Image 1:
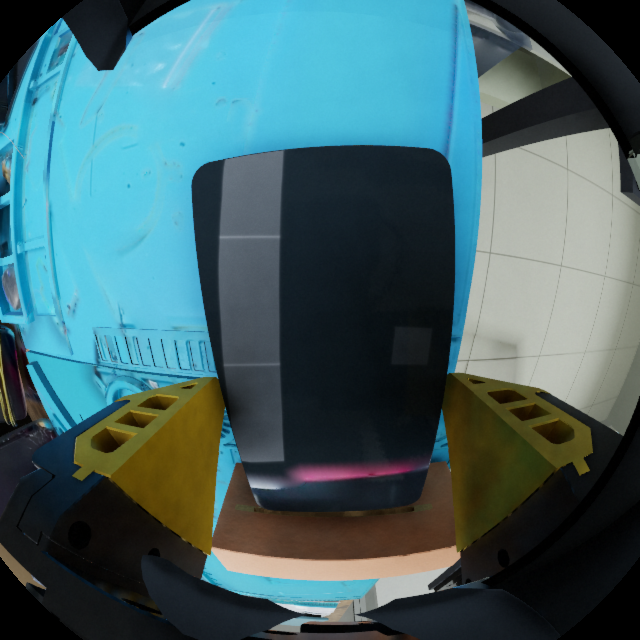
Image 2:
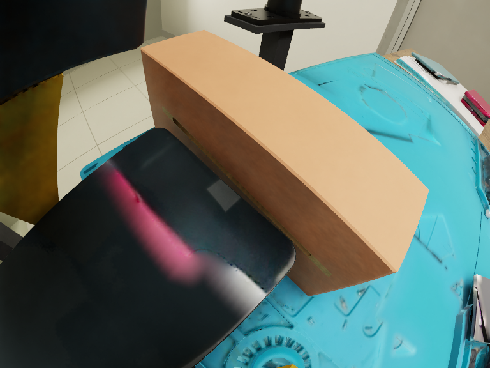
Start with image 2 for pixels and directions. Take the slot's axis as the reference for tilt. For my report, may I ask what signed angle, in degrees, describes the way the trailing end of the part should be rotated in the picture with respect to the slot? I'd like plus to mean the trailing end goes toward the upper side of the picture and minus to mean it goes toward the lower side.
+5°
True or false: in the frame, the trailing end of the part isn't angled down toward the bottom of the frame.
False
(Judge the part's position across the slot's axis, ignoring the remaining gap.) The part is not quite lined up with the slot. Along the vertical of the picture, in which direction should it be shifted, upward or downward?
Downward
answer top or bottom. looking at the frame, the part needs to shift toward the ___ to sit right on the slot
bottom
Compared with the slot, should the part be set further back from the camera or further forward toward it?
Further forward
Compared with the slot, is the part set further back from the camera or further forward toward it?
Further back
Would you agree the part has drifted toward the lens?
No
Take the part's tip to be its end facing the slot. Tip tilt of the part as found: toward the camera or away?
As found, the tip is tilted 2° toward the camera.
